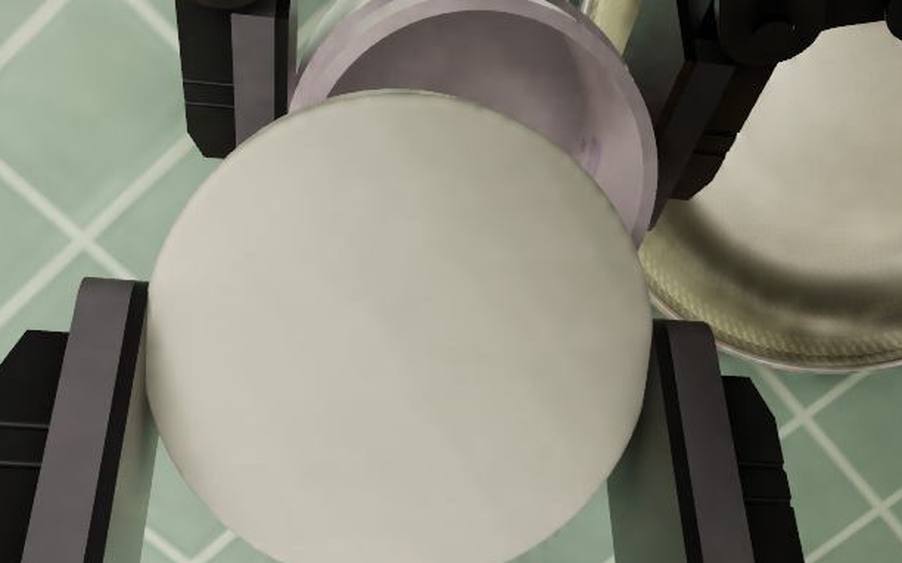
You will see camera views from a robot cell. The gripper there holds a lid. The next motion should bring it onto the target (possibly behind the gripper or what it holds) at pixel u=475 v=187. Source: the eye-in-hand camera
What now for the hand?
Swing the lid's tail end 3° left and 9° away from the camera, pivoting on its leading end. Move the lid 12.4 mm right and 9.2 mm toward the camera. Then slide it straight on.
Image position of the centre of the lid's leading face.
[397, 329]
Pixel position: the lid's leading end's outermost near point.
[340, 94]
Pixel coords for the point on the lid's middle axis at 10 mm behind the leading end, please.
[403, 352]
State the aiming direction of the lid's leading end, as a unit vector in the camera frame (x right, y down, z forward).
[-0.12, -0.26, 0.96]
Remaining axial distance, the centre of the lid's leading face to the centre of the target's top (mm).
16.1 mm
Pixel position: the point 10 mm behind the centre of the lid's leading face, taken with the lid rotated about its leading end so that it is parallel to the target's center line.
[402, 367]
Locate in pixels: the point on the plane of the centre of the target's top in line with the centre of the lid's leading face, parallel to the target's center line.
[392, 277]
